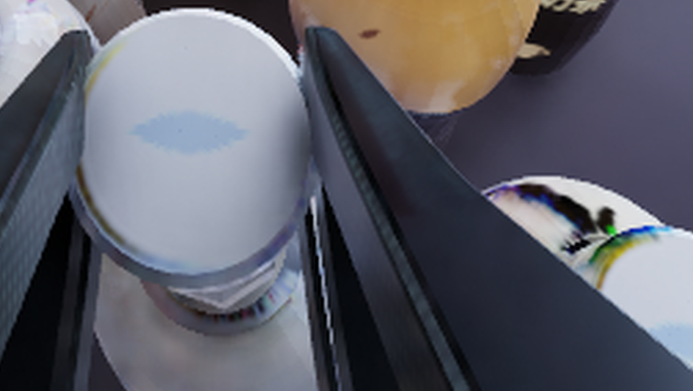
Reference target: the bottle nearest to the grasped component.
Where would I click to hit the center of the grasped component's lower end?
[197, 158]
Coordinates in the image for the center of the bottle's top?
[212, 211]
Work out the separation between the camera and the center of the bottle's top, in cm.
13.7 cm
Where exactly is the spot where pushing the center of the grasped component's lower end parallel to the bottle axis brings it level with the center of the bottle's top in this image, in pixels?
[209, 202]
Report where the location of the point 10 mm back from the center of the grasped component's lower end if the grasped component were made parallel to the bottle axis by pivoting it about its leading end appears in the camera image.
[192, 139]
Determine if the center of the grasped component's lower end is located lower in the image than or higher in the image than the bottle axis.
higher
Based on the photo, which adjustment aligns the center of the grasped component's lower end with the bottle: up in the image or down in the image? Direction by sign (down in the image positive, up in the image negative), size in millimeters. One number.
+1.5
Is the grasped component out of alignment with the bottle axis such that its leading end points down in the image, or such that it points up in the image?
up
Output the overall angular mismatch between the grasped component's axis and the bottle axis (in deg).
4.2
